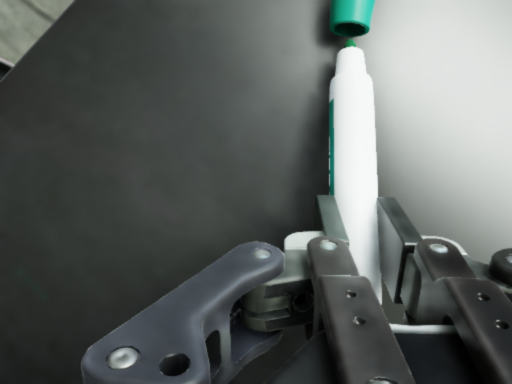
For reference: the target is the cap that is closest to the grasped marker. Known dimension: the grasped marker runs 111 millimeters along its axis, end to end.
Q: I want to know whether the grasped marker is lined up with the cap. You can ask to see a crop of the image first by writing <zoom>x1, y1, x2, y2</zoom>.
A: <zoom>250, 0, 410, 160</zoom>
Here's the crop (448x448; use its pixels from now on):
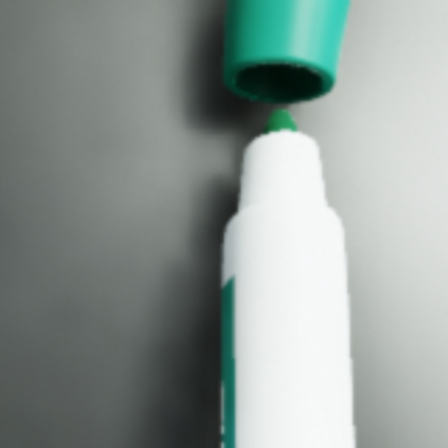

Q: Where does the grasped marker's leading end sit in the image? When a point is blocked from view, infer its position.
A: [279, 114]

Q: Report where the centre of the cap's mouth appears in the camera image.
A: [278, 83]

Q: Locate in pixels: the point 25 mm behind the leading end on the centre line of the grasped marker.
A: [283, 254]

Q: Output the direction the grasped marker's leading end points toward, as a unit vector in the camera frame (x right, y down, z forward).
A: [0.05, -0.94, 0.34]

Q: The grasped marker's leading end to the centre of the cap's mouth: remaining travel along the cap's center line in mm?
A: 2.7 mm

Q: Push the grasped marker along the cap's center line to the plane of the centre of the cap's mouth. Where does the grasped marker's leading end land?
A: [282, 97]

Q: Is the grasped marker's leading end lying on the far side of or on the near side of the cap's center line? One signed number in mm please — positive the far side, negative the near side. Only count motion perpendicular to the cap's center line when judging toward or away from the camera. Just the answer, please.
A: 5.1

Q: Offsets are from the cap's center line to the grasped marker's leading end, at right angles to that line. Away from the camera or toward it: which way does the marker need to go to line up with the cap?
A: toward

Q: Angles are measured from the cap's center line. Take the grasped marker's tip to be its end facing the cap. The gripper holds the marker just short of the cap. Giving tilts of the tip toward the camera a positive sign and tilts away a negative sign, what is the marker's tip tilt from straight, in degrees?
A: -17°

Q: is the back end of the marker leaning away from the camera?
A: no

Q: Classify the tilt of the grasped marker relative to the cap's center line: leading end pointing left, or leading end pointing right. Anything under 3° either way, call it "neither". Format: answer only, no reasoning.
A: Left

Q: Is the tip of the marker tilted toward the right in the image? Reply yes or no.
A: no
